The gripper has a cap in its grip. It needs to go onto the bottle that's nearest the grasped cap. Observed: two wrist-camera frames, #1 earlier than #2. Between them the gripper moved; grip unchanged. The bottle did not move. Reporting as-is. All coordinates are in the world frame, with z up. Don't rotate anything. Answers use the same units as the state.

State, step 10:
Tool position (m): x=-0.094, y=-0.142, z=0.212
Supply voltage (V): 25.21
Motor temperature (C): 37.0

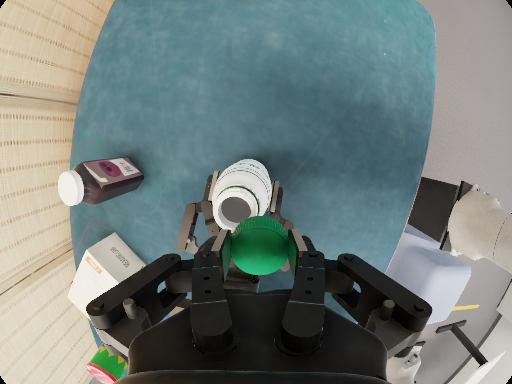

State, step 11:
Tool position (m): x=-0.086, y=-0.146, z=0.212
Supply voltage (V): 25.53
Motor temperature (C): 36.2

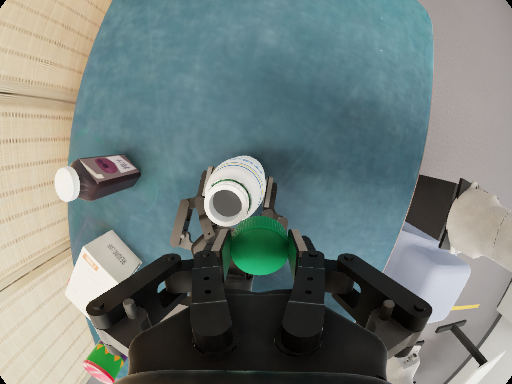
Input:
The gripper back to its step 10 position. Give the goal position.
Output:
x=-0.094, y=-0.142, z=0.212
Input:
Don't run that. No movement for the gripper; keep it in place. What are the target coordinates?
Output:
x=-0.086, y=-0.146, z=0.212
